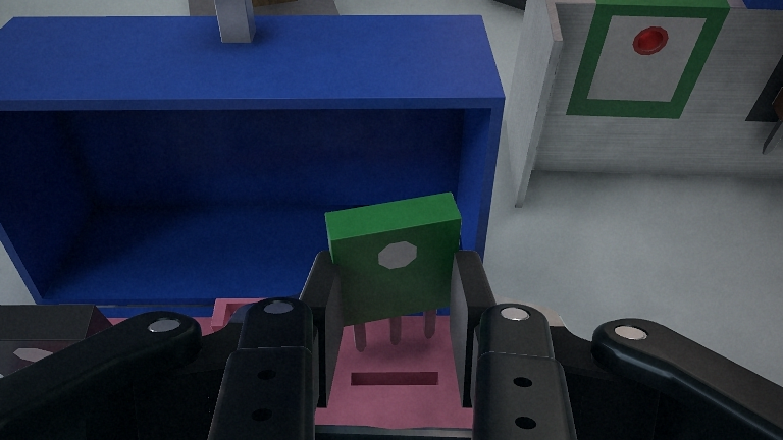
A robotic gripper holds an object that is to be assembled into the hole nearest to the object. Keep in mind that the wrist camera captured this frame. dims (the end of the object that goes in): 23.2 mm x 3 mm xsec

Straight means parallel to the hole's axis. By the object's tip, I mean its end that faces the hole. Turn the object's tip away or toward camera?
away

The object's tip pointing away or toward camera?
toward

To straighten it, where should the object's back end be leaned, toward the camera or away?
It should be leaned toward the camera.

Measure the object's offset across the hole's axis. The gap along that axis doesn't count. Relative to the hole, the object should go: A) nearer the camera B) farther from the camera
A

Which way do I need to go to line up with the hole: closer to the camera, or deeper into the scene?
Closer to the camera.

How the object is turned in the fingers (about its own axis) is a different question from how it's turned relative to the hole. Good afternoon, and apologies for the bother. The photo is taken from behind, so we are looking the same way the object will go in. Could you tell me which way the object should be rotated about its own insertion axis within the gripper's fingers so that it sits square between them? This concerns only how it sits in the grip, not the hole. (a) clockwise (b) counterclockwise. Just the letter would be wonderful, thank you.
a

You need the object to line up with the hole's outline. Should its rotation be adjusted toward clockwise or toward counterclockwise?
It should be adjusted toward clockwise.

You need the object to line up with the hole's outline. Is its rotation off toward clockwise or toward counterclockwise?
It's off toward counterclockwise.

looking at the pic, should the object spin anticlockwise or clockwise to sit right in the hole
clockwise
